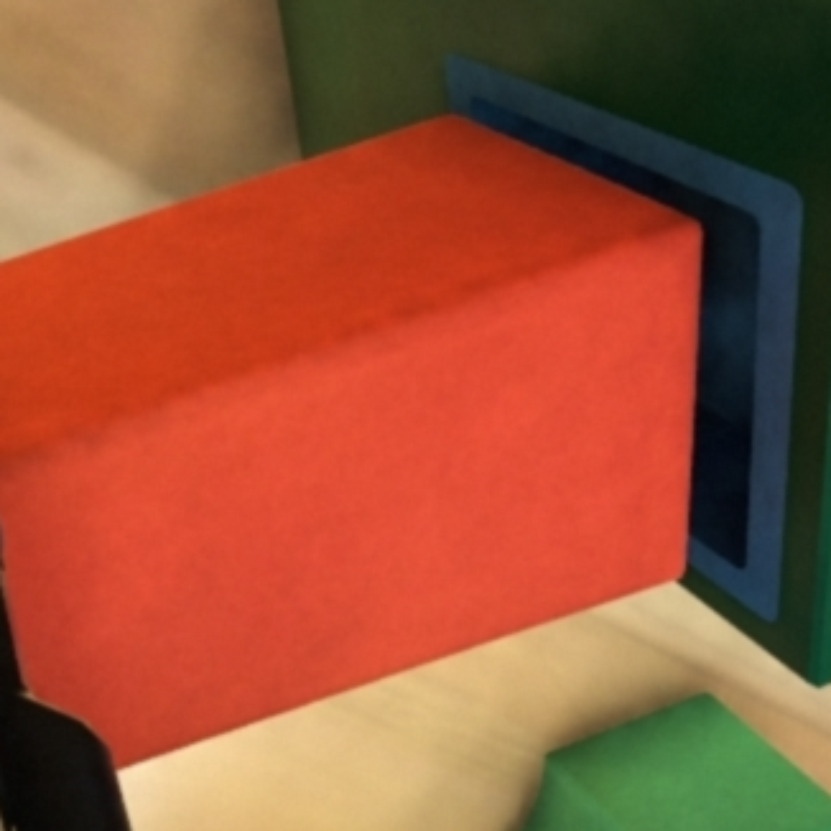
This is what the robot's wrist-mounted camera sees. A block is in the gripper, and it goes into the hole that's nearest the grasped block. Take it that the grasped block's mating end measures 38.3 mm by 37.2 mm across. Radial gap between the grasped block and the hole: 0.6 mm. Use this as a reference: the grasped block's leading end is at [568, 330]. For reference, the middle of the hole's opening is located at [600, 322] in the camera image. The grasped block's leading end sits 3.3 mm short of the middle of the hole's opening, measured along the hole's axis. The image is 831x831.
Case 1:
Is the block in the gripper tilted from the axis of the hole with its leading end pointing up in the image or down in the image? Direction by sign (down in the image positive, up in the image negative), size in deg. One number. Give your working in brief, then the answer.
Leading end at [568, 330]
50 mm back along its center line: [94, 485]
If it were straight, that would be at [106, 519]
The difference has a component of 35.8 px up in the image
At about 10.2 px/mm, that's 35.8 / 10.2 = 3.5 mm
Its rear end leans asin(3.5 / 50) = 4° that way, so its leading end points down in the image
Answer: 4
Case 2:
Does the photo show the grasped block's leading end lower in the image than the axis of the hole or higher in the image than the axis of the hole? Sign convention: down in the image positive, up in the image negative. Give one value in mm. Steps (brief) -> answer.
Leading end at [568, 330], hole at [600, 322]
Gap along the axis ≈ 3.3 mm
Pushed straight in, it lands at [598, 318]
Its miss has a component of 4.6 px up in the image
Scale that way ≈ 10.1 px/mm
Offset = 4.6 / 10.1 = 0.5 mm
Answer: -0.5
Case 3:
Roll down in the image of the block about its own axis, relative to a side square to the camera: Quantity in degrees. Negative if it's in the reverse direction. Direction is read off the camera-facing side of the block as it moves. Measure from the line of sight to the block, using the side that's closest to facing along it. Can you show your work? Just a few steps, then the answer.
Across its leading end, its midline runs from [566, 155] to [570, 484]
Square to the camera, that would run from [505, 157] to [632, 507]
So it's rolled about 33° down in the image
Answer: 33
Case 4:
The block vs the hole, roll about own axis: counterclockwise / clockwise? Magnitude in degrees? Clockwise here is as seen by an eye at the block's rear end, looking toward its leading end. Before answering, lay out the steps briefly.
Across its leading end, its midline runs from [566, 155] to [570, 484]
Matched to the hole, that would run from [571, 157] to [565, 481]
So it's rolled about 2° counterclockwise
Answer: counterclockwise, 2 deg
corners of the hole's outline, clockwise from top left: [469, 93], [761, 215], [746, 576], [493, 394]
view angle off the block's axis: 61 deg
